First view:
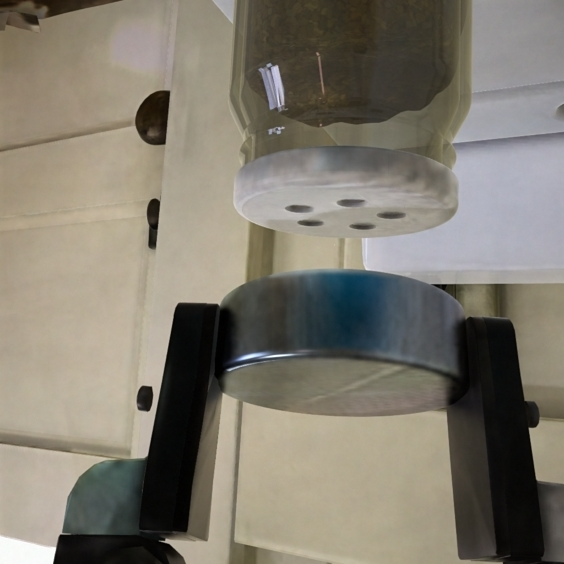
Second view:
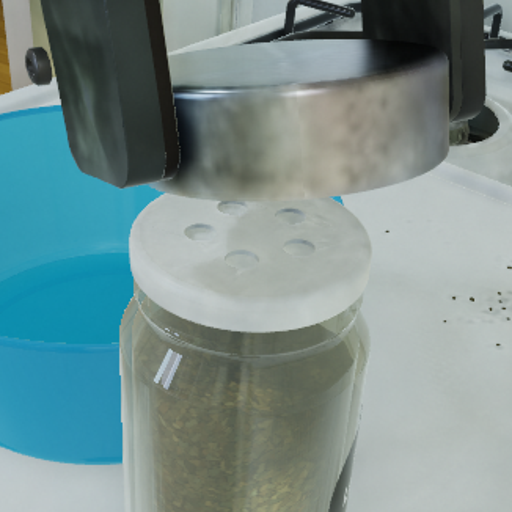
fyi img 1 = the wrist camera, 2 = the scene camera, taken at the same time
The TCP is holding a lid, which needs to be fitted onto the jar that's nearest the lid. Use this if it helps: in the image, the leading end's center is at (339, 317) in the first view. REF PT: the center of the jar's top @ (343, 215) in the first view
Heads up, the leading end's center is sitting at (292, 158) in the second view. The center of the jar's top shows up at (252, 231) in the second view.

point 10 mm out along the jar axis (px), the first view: (341, 272)
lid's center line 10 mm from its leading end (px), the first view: (338, 370)
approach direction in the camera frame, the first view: [0.05, -0.99, 0.14]
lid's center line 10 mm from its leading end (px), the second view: (287, 88)
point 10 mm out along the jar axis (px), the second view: (256, 176)
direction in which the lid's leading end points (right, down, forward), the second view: [0.05, 0.94, 0.34]
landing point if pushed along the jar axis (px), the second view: (284, 257)
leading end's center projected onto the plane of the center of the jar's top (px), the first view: (342, 227)
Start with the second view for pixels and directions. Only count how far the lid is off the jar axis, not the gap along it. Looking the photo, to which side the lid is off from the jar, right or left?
Right
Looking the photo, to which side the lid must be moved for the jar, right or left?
Left
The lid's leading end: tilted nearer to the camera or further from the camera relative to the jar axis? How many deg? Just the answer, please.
13° nearer
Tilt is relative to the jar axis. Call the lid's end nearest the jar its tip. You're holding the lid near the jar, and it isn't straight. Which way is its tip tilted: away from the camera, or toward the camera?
toward
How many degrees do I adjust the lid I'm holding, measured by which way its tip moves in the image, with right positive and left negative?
-9°
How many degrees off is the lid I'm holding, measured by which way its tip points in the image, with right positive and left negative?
9°
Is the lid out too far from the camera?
No
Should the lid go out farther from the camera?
Yes
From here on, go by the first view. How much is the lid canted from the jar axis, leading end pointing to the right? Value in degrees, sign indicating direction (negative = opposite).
-1
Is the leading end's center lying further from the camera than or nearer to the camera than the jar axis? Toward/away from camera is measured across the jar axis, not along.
further
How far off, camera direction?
8.8 mm too far from the camera.
